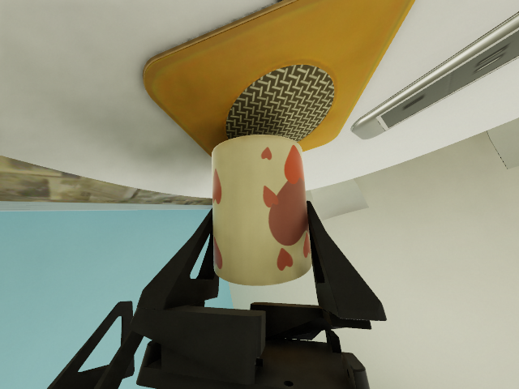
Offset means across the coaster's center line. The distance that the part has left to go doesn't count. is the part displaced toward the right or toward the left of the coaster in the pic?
toward the left

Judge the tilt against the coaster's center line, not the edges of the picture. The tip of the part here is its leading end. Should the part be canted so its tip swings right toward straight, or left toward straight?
Left

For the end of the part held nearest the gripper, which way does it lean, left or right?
left

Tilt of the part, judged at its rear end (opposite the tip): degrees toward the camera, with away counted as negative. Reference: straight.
-8°

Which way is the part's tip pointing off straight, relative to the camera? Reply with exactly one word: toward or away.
toward
